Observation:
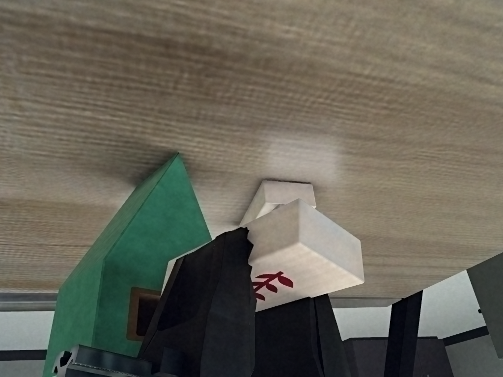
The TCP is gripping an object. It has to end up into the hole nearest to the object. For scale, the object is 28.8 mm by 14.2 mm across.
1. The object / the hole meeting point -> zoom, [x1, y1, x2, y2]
[100, 87, 390, 377]
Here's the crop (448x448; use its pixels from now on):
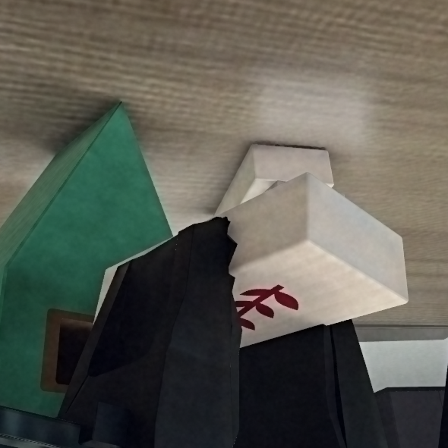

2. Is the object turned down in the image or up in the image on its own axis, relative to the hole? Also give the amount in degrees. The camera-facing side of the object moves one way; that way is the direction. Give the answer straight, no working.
up, 10°

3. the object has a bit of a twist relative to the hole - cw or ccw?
cw
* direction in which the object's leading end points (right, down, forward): [-0.70, 0.39, 0.60]
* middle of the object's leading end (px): (149, 317)

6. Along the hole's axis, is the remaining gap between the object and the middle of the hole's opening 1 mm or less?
no
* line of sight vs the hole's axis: 35°

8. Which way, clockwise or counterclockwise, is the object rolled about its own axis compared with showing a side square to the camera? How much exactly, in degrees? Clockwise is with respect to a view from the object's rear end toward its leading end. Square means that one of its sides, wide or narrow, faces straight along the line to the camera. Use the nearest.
clockwise, 35°

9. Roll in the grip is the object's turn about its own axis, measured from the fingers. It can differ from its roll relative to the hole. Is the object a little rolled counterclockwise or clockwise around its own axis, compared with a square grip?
clockwise

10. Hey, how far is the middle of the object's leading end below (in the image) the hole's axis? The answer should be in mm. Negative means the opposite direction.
-5

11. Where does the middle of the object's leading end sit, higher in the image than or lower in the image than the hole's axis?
higher
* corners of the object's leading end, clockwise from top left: (104, 267), (197, 309), (191, 364), (91, 326)

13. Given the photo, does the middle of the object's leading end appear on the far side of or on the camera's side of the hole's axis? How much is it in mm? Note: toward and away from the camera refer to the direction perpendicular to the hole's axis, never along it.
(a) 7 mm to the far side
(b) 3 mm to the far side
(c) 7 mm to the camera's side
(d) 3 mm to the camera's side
b

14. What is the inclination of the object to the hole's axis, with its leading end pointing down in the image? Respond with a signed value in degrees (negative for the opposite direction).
-2
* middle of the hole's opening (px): (112, 357)
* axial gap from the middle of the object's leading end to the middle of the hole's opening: 14 mm
